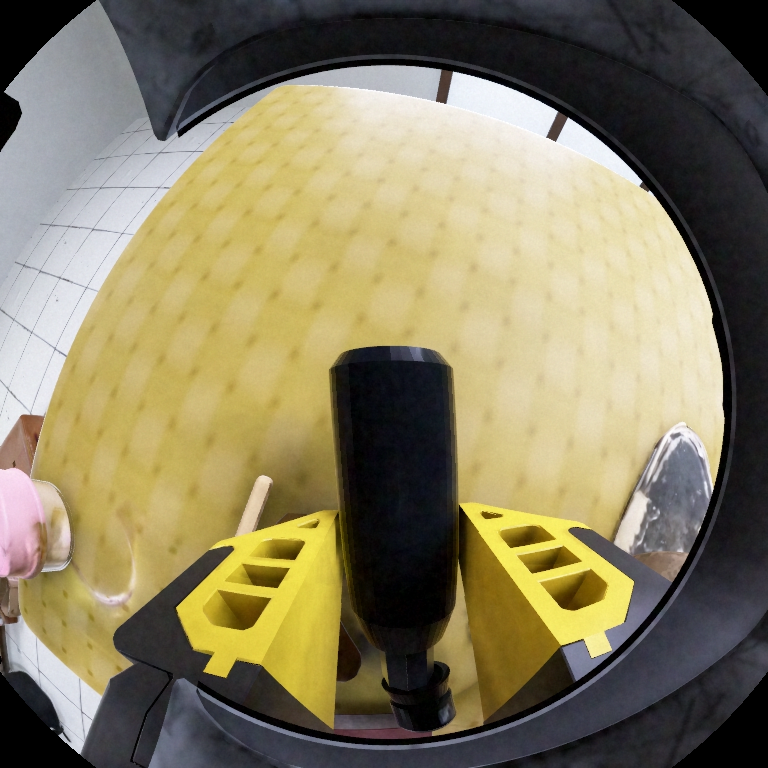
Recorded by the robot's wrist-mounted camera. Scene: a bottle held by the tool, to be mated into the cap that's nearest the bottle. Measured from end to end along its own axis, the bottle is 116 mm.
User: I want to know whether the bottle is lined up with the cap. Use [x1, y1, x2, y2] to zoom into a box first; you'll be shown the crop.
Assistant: [310, 510, 520, 720]
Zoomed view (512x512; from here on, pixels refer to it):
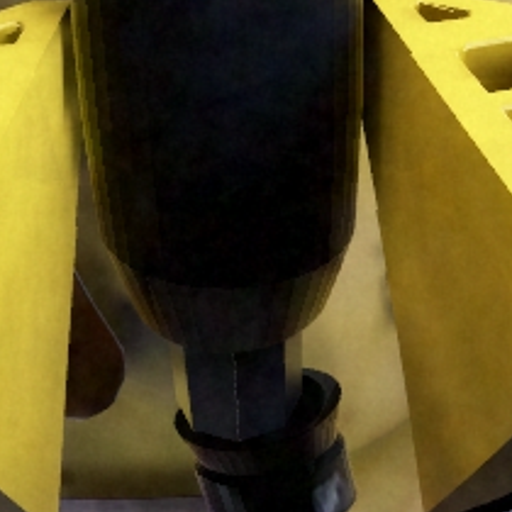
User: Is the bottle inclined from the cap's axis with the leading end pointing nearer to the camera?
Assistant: No
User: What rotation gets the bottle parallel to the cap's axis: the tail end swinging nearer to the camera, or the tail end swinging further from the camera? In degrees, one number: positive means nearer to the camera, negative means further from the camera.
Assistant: -14.3
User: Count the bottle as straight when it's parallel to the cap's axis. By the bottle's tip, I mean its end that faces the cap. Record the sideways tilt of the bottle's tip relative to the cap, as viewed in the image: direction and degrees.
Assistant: Left, 7.4°
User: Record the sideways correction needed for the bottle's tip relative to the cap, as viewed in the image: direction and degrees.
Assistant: Right, 7.4°
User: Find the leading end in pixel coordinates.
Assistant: (238, 398)
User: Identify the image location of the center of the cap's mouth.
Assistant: (258, 407)
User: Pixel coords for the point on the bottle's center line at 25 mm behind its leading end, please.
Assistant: (234, 288)
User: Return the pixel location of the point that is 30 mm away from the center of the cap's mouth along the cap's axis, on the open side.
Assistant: (220, 256)
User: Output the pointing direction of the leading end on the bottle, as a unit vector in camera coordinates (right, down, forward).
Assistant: [0.06, 1.00, -0.03]
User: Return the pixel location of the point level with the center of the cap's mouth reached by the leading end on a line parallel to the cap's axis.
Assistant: (243, 415)
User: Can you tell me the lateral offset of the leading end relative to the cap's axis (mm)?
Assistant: 2.9
